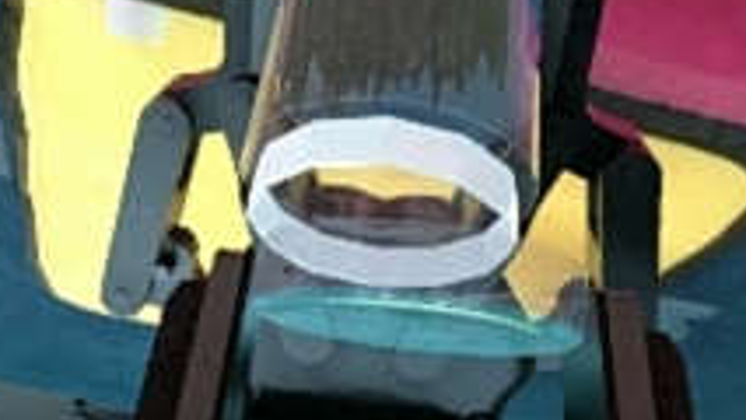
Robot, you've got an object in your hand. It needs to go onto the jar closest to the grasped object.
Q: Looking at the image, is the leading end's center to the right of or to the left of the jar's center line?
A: Right
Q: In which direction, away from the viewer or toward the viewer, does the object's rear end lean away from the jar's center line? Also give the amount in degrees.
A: 14° away
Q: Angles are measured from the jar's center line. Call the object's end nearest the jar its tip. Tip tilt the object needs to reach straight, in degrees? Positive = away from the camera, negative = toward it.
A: +14°
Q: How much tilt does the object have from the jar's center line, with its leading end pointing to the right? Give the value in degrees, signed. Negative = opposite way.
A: -1
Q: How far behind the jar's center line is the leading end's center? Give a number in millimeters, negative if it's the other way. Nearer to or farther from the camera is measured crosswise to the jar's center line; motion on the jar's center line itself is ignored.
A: -4.6
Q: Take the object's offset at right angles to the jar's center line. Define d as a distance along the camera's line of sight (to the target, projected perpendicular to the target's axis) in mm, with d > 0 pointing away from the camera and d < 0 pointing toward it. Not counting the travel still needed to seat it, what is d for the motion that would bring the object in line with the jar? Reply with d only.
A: 4.6
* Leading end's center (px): (417, 261)
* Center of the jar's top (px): (377, 232)
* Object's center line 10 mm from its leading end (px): (412, 318)
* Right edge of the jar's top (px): (514, 247)
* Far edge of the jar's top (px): (373, 287)
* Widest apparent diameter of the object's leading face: 329 px
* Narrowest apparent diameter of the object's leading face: 71 px
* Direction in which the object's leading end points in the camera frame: [0.13, -0.97, 0.20]
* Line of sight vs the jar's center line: 62°
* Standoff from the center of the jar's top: 7.1 mm
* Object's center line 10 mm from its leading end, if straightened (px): (411, 314)
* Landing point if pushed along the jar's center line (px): (421, 225)
